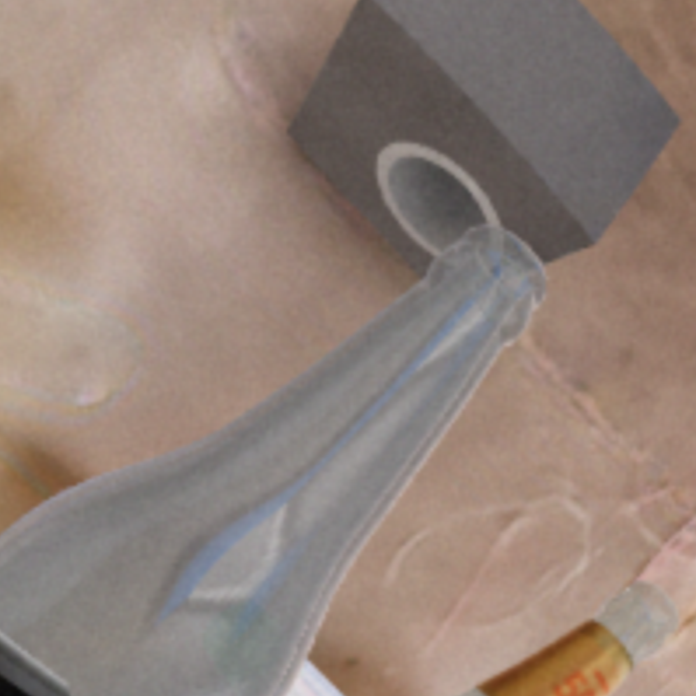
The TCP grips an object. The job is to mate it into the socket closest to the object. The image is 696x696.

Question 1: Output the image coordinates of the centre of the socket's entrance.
(437, 209)

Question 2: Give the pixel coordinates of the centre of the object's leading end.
(508, 262)

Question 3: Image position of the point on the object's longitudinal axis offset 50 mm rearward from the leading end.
(382, 398)

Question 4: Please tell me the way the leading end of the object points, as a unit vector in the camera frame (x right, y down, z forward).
[0.72, -0.63, 0.29]

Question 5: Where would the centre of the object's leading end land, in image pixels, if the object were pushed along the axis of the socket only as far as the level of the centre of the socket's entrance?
(508, 262)

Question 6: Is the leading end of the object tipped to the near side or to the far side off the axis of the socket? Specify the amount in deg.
0°

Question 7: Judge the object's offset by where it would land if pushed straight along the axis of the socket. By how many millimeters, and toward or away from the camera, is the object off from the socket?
6 mm toward the camera.

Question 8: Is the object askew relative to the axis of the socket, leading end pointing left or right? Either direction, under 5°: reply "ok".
ok

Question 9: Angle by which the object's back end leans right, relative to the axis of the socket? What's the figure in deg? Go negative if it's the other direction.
0
